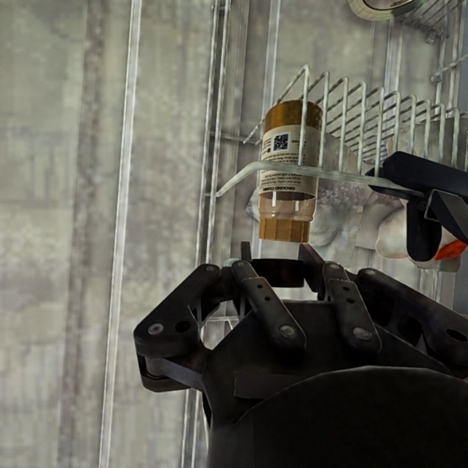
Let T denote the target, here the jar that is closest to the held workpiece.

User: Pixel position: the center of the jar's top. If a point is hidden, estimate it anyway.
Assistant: (283, 240)
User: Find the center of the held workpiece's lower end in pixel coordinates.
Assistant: (274, 261)
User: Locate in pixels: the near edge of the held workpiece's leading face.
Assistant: (273, 258)
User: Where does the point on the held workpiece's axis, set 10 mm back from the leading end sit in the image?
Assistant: (274, 273)
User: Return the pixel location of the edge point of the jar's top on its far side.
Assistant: (282, 239)
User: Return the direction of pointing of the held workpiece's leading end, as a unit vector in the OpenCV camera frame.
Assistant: [0.04, -0.98, 0.21]
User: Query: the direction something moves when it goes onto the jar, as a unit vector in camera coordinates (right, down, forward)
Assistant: [0.08, -1.00, -0.03]
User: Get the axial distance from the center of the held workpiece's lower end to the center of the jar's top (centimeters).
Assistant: 1.73
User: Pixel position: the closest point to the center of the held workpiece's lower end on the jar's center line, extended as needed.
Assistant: (281, 261)
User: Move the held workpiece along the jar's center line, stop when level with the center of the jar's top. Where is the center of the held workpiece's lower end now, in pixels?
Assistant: (276, 239)
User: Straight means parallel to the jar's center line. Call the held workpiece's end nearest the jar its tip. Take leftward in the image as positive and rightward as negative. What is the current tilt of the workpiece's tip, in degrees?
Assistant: 5°
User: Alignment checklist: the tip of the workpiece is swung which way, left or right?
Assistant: left
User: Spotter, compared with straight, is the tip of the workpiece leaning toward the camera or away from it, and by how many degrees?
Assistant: Away from the camera, 13°
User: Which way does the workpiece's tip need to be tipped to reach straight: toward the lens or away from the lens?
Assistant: Toward the lens, by 13°.
